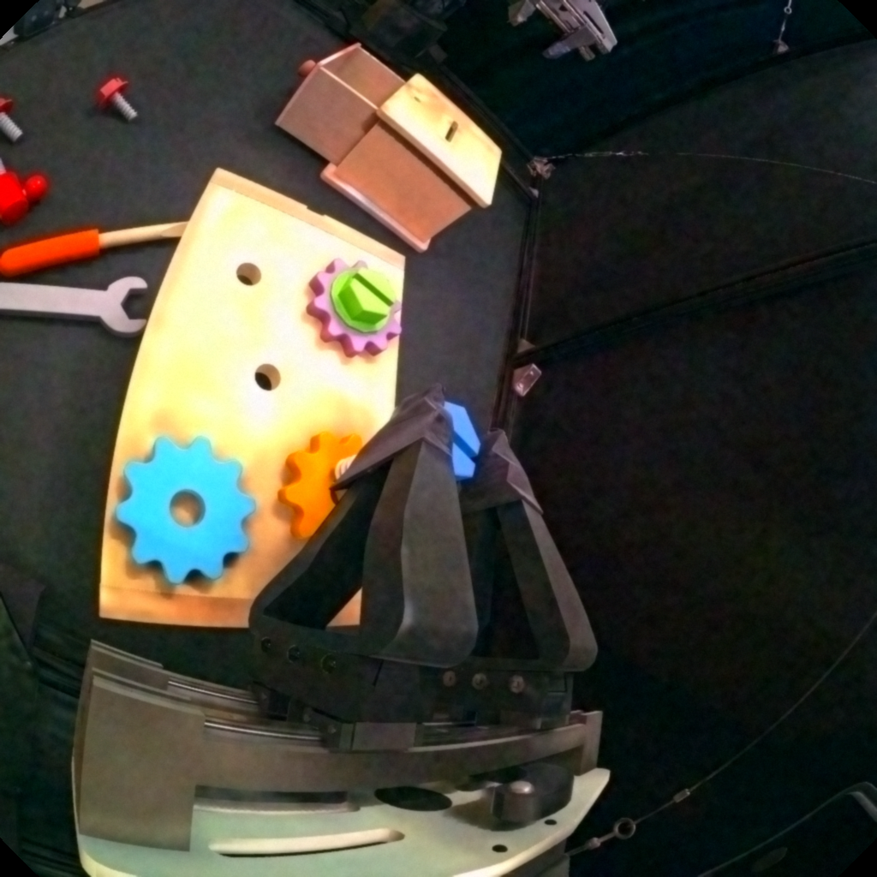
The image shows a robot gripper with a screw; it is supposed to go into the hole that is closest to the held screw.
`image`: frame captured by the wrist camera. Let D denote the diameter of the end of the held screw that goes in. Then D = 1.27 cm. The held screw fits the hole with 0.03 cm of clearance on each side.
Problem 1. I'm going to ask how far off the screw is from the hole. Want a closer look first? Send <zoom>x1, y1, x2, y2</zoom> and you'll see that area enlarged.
<zoom>300, 380, 420, 500</zoom>
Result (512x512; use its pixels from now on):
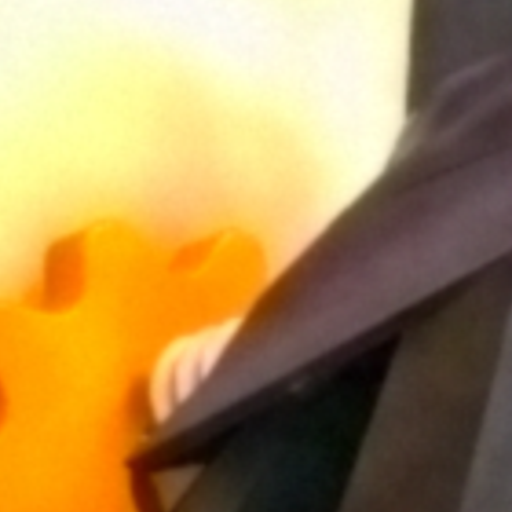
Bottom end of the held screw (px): [188, 393]
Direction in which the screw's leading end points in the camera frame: [-0.75, 0.25, 0.61]
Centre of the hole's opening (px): [190, 480]
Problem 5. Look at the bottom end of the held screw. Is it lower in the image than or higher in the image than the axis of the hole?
Higher
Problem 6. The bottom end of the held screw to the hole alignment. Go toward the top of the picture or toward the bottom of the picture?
Down
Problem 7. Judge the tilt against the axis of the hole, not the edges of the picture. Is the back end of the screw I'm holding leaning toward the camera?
No.
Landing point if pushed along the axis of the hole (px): [169, 397]
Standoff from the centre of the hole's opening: 3.7 mm
